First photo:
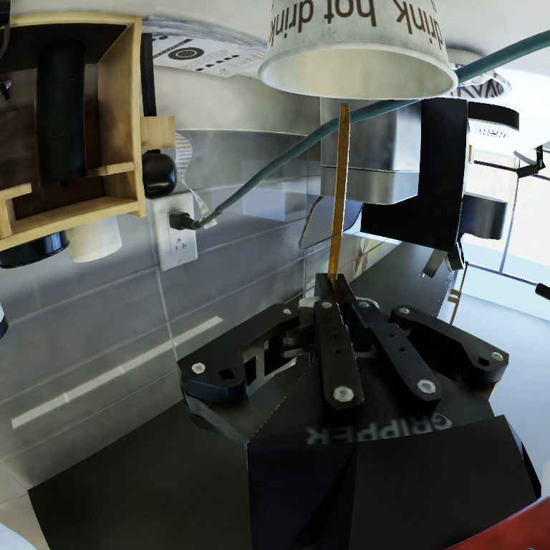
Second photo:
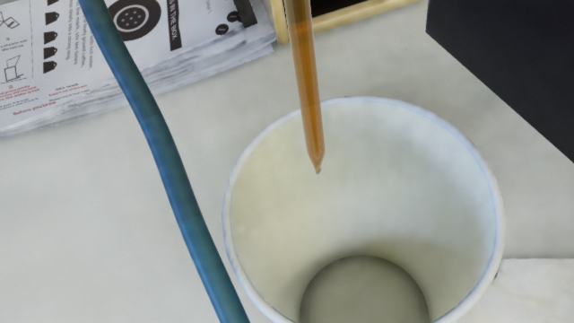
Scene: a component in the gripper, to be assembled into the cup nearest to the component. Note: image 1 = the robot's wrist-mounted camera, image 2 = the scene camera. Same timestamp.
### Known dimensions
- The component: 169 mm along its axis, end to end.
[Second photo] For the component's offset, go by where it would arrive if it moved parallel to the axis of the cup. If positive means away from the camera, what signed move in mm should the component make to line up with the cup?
-8.3 mm
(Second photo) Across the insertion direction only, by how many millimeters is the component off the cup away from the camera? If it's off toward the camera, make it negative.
+8.3 mm
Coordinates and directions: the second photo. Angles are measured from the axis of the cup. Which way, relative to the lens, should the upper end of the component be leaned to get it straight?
Toward the lens
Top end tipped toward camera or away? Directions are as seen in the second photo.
away
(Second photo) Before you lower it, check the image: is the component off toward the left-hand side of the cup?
Yes
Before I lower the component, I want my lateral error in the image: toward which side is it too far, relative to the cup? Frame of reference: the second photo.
The left.
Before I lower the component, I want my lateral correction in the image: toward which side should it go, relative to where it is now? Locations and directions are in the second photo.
The right.
